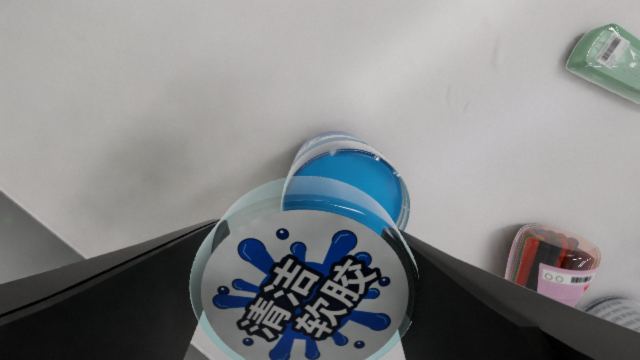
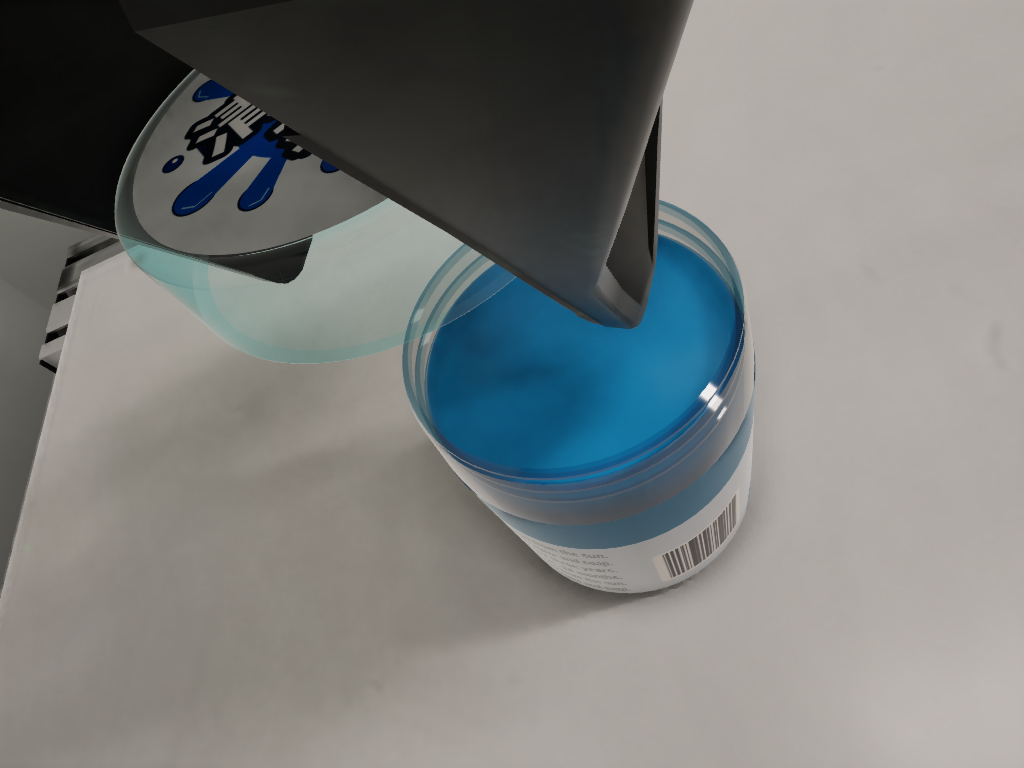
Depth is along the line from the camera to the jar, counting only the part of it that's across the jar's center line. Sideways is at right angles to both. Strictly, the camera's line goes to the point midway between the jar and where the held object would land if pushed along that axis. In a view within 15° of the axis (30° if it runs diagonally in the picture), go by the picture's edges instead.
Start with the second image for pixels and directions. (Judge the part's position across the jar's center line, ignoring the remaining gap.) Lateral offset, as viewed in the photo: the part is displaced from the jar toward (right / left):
Left

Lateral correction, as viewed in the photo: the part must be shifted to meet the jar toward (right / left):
Right

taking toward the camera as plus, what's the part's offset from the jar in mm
-10.0 mm

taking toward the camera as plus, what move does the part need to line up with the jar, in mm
+10.0 mm
